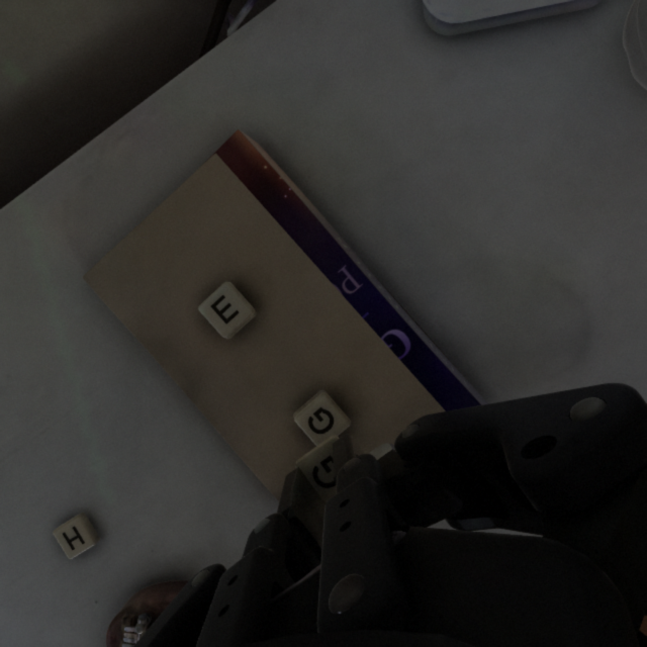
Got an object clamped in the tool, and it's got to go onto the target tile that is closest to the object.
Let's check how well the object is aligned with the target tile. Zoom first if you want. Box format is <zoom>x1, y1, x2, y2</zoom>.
<zoom>230, 330, 410, 510</zoom>
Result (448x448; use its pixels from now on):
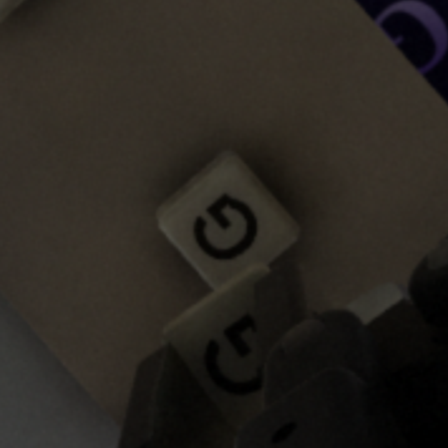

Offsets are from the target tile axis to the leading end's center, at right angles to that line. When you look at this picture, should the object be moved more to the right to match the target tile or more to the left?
left

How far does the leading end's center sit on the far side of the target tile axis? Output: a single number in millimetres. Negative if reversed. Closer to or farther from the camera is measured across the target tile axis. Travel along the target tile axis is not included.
7

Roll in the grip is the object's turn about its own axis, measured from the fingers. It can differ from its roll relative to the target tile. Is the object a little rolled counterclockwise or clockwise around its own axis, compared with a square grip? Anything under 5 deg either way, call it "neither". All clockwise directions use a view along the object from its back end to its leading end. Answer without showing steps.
neither

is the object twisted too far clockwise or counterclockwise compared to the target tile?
clockwise

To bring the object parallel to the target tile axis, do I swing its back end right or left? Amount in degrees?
left, 4 deg

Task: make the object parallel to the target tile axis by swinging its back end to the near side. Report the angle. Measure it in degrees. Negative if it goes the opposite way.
-1

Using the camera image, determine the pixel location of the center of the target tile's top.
[228, 230]

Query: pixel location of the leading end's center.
[246, 343]

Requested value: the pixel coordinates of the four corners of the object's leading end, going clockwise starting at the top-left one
[158, 329], [261, 256], [334, 357], [232, 430]

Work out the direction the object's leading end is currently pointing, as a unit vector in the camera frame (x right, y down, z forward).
[0.00, -0.03, 1.00]

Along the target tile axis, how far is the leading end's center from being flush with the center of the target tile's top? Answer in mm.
33 mm

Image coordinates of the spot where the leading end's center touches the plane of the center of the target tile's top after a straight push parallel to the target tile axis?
[256, 276]

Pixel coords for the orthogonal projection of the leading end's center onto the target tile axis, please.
[213, 288]
